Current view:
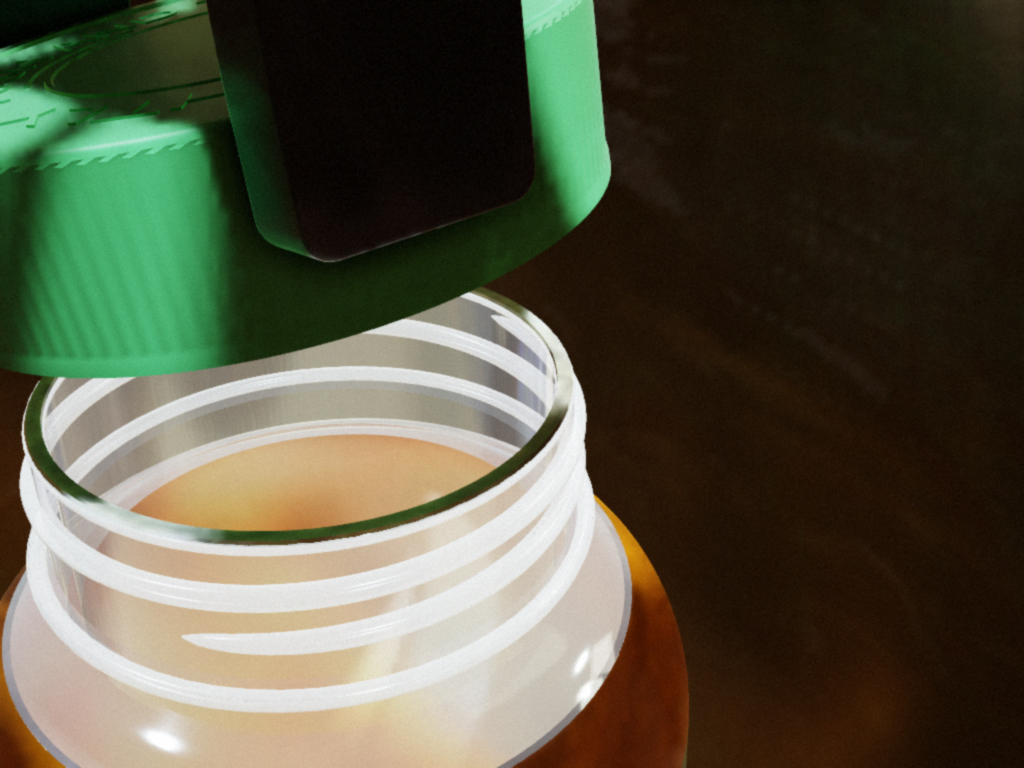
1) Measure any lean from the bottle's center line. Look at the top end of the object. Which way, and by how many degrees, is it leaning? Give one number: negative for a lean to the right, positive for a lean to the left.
+8.6°
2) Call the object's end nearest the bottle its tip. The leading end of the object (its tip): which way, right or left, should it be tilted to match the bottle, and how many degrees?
Left, 8.6°
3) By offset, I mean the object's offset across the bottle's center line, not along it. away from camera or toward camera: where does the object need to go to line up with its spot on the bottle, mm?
away from camera, 0.6 mm
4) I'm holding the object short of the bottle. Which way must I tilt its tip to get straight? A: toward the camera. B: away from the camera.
B
